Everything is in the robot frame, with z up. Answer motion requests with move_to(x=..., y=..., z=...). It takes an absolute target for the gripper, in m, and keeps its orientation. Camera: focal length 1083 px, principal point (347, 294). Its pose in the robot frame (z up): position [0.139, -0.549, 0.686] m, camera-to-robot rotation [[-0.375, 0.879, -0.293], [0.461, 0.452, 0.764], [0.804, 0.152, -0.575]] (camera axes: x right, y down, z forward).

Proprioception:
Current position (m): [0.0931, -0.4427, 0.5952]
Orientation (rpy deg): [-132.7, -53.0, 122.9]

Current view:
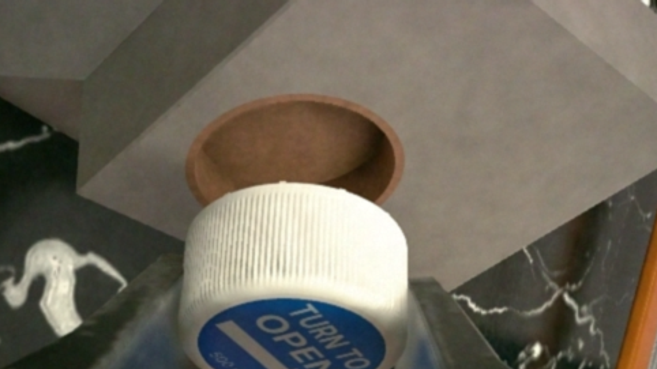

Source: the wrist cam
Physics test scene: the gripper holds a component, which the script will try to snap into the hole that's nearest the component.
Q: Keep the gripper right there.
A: move_to(x=0.0931, y=-0.4427, z=0.5952)
